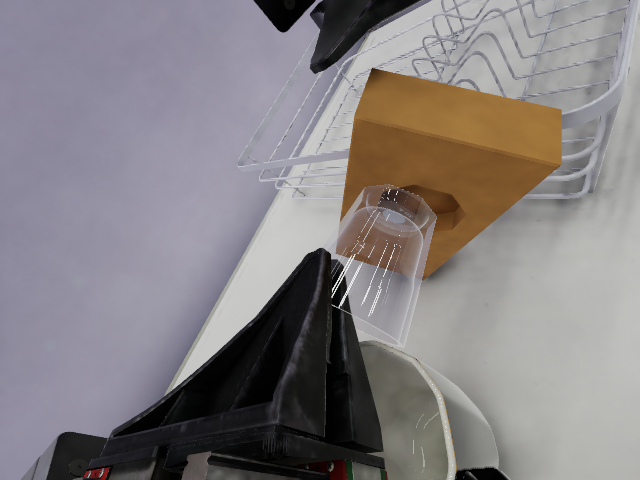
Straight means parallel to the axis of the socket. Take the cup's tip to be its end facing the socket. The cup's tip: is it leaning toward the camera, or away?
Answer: toward
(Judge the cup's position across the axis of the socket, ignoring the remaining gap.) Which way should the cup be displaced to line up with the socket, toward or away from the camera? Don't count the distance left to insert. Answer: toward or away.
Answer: away
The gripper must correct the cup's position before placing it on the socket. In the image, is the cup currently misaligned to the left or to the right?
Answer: To the left
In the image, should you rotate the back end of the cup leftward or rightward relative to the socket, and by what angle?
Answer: Rightward, 9°
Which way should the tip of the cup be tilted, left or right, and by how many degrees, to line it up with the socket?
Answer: Left, 9 degrees
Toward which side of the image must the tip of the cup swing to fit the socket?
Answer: Left
